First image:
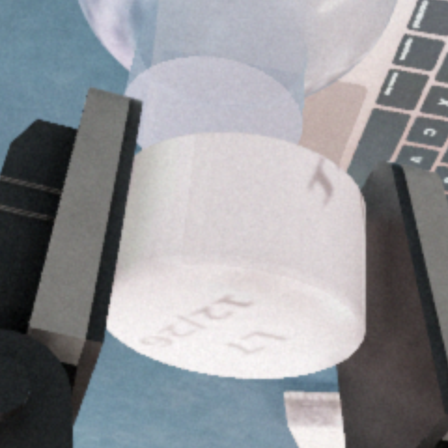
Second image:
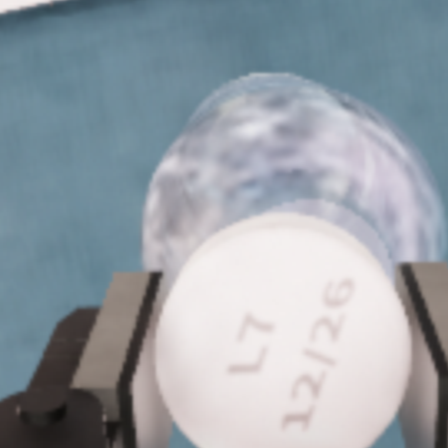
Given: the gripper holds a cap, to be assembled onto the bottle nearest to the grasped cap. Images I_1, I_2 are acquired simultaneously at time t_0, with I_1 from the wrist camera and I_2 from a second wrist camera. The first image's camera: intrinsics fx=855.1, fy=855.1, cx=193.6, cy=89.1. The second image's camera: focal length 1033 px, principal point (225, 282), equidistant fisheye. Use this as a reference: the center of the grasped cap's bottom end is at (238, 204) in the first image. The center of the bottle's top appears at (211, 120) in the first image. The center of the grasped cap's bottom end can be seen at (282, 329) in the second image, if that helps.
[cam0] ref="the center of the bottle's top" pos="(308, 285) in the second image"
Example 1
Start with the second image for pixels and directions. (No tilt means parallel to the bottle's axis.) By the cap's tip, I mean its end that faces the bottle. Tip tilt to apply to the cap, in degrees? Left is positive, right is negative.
+2°

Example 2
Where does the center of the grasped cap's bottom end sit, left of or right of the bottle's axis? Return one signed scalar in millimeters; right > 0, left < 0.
-4.7

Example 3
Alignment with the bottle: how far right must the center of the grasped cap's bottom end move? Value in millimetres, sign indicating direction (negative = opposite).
4.7

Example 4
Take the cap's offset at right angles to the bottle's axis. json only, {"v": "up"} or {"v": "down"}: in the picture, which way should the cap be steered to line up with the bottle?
{"v": "up"}

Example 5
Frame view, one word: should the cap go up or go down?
up

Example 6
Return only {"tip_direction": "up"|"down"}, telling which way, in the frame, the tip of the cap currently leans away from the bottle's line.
{"tip_direction": "down"}

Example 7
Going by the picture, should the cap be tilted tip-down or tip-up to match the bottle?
tip-up
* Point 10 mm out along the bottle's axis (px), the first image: (202, 176)
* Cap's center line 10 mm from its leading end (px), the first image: (231, 274)
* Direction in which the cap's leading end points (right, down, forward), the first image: [0.12, -0.78, 0.62]
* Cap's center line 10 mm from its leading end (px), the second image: (283, 343)
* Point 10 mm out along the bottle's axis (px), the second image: (313, 299)
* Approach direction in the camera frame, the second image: [0.00, -0.20, 0.98]
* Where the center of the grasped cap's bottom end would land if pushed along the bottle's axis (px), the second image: (277, 305)
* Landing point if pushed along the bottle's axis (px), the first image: (249, 117)
